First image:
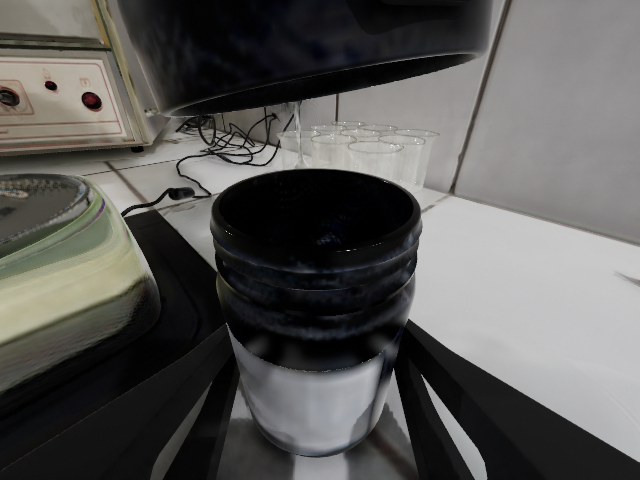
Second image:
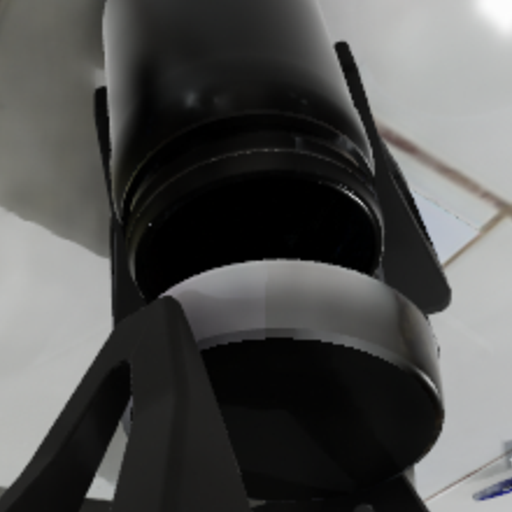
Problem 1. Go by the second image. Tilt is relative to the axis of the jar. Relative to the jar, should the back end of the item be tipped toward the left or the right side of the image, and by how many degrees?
Toward the right side, 9.9 degrees

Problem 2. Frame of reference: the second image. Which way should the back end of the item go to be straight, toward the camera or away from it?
Away from the camera, by 4.6°.

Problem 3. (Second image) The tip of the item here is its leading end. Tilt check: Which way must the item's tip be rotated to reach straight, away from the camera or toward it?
The tip must be rotated 4.6° toward the camera.

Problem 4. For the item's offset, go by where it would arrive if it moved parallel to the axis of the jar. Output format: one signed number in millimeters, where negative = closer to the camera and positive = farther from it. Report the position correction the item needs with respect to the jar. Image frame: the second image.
-2.6

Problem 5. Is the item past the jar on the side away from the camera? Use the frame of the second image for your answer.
Yes

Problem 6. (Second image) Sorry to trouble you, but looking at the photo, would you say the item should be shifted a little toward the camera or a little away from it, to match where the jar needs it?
toward
